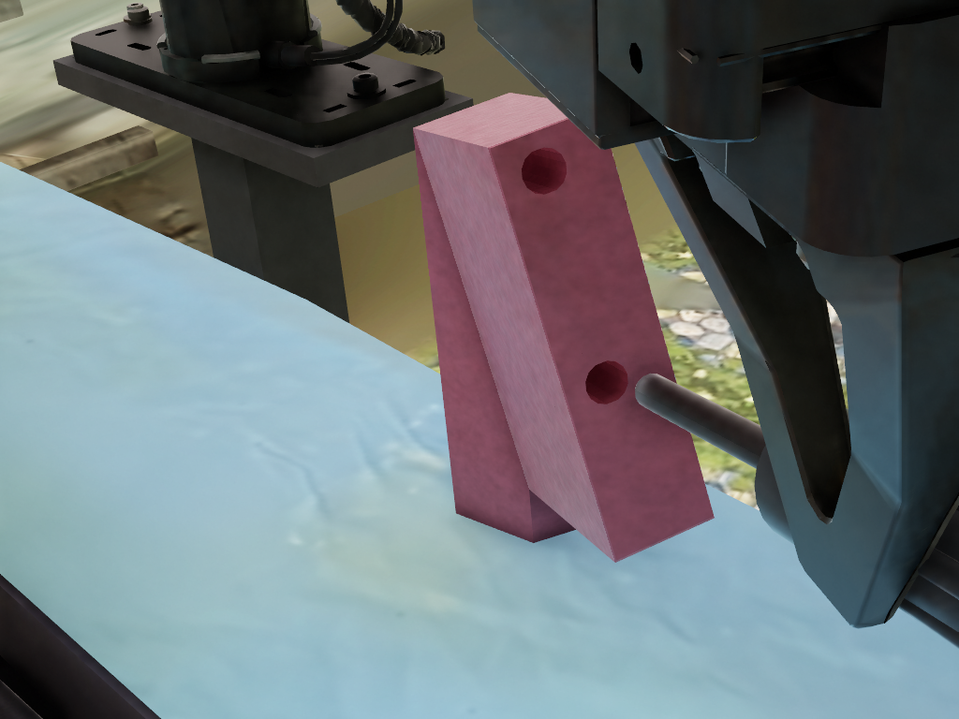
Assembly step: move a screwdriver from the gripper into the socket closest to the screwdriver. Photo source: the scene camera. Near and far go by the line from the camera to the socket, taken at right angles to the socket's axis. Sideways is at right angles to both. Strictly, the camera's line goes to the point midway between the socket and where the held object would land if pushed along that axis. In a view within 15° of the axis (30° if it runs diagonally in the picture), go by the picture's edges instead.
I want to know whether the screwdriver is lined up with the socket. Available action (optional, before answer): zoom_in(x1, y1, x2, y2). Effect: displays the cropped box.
zoom_in(550, 290, 720, 460)
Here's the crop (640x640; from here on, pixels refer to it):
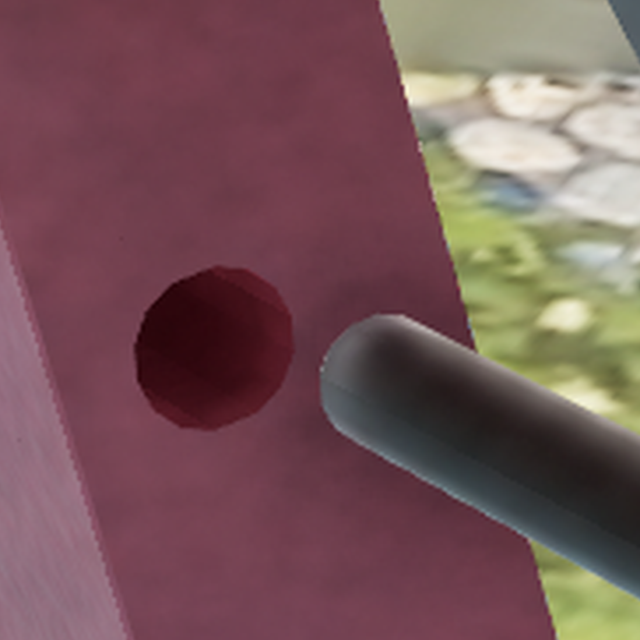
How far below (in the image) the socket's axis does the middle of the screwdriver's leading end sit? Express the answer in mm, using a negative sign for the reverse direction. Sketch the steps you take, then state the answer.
Leading end at (367, 371), socket at (214, 348)
Gap along the axis ≈ 17.0 mm
Pushed straight in, it lands at (226, 293)
Its miss has a component of 54.2 px toward the top of the picture
Scale that way ≈ 19.88 px/mm
Offset = 54.2 / 19.88 = 2.7 mm
Answer: -2.7
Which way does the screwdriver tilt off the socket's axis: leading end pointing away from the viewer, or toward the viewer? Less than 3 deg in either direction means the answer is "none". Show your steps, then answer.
If it were straight, the screwdriver would be seen about 28° from end-on
It's seen about 30° from end-on
Its tail end leans 30 - 28 = 2° away from the viewer, so its leading end points toward the viewer
Answer: none
